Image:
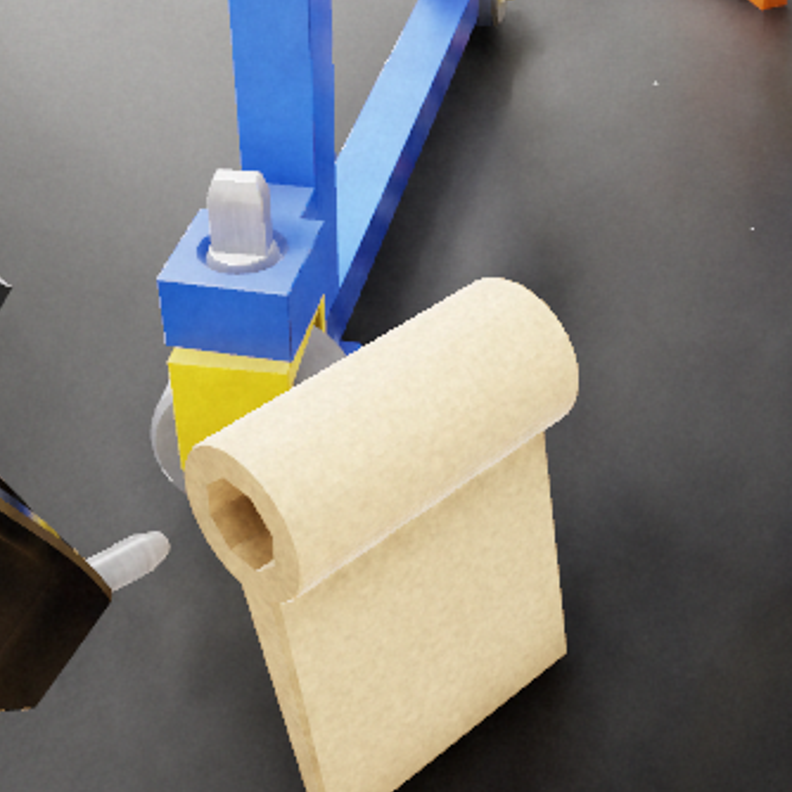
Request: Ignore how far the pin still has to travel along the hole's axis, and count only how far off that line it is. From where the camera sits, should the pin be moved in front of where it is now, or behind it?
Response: in front
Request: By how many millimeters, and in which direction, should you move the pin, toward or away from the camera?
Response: 7.1 mm toward the camera
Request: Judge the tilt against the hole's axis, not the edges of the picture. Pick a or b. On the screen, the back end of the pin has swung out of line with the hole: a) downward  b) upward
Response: b
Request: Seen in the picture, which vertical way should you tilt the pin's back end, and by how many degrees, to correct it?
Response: Down, 4°
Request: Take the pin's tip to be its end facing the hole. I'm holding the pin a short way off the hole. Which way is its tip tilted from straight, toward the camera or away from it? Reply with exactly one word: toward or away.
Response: away
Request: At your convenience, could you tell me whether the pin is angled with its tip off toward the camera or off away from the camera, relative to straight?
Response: Away
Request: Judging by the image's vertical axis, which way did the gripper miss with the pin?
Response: Up
